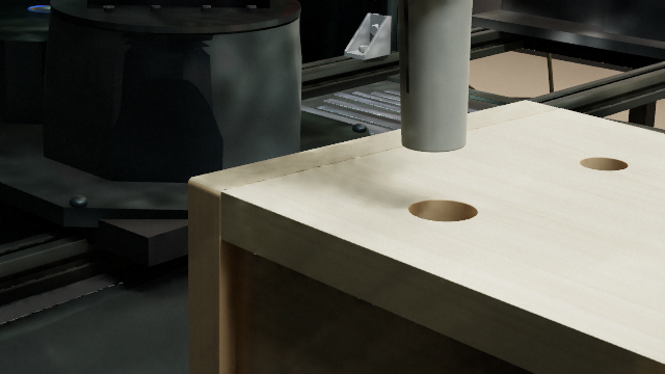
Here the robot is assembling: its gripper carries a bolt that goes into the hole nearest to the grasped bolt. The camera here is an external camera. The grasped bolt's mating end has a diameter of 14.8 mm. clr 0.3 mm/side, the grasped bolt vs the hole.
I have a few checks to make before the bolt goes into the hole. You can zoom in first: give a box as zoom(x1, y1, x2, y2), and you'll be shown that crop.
zoom(230, 0, 570, 340)
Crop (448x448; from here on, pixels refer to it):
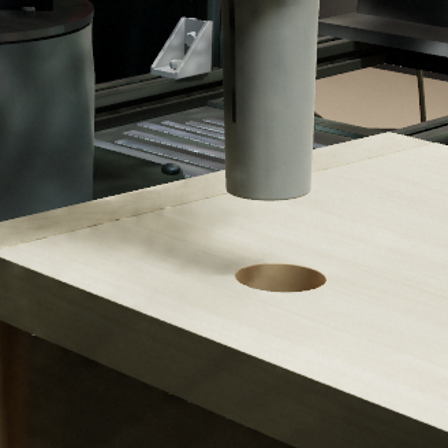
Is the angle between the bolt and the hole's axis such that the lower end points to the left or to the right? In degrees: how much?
1.9° right
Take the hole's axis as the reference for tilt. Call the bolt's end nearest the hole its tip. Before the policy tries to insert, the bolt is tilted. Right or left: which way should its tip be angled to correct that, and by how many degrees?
Left, 1.9 degrees
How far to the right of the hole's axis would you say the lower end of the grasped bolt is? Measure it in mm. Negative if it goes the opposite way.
-3
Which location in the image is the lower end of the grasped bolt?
(268, 190)
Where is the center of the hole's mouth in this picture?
(280, 277)
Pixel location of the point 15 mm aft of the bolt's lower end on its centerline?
(268, 103)
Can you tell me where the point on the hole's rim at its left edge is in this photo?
(234, 275)
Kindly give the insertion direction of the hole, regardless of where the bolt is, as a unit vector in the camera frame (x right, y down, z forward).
[-0.02, 0.95, 0.30]
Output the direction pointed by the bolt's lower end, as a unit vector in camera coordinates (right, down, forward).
[0.01, 0.96, 0.28]
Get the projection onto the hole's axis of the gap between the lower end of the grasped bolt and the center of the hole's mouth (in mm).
15
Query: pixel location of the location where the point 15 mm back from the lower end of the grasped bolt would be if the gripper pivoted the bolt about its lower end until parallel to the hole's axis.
(271, 103)
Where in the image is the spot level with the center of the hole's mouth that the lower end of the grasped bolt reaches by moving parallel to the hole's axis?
(264, 276)
